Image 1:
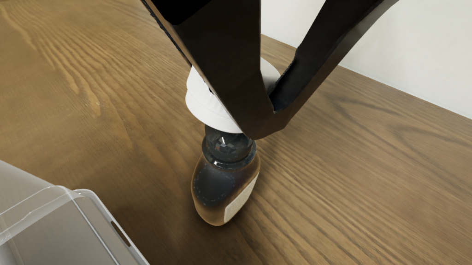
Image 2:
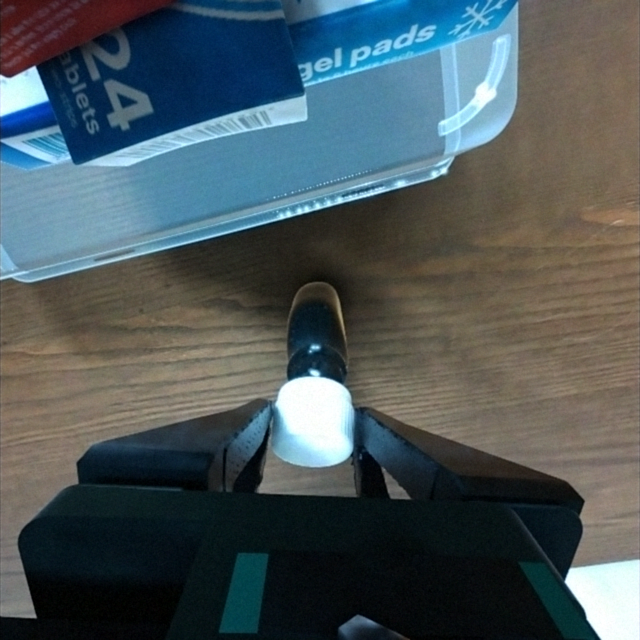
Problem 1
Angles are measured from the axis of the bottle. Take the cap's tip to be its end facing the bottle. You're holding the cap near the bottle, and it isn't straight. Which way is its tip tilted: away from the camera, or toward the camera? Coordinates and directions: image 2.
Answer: toward
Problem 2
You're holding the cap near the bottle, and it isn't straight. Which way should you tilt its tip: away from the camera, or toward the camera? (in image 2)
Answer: away
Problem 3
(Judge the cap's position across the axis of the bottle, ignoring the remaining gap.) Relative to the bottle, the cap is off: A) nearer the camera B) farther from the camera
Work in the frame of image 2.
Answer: A
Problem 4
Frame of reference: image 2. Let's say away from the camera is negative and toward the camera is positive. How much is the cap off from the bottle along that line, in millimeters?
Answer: +4.9 mm
